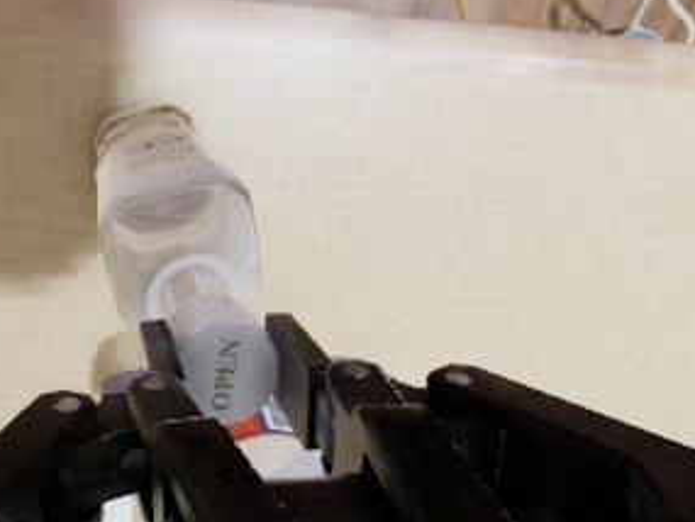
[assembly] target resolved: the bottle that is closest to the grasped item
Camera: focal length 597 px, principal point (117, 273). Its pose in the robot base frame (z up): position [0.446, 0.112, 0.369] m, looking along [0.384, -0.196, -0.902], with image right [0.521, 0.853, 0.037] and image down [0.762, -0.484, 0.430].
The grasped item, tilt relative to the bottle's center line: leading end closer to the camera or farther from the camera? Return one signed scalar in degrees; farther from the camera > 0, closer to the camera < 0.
11

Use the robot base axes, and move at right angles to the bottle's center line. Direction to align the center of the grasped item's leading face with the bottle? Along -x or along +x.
-x

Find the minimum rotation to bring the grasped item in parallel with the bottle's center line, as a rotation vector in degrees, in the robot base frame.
[6, 10, 0]

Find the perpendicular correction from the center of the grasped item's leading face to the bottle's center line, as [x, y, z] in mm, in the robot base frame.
[-2.7, 0.5, 0.0]

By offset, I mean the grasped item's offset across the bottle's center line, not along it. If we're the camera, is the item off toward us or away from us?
away from us

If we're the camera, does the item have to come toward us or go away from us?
toward us

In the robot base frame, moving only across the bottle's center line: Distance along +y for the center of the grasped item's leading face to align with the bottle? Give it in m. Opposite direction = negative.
0.0005
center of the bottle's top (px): (206, 331)
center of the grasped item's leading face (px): (211, 345)
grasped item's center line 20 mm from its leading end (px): (225, 372)
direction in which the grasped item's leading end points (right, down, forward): [-0.03, -0.24, 0.97]
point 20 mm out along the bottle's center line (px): (218, 369)
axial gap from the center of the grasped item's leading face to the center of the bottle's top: 0.0040 m
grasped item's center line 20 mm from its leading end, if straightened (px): (224, 385)
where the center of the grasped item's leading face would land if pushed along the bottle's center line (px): (208, 338)
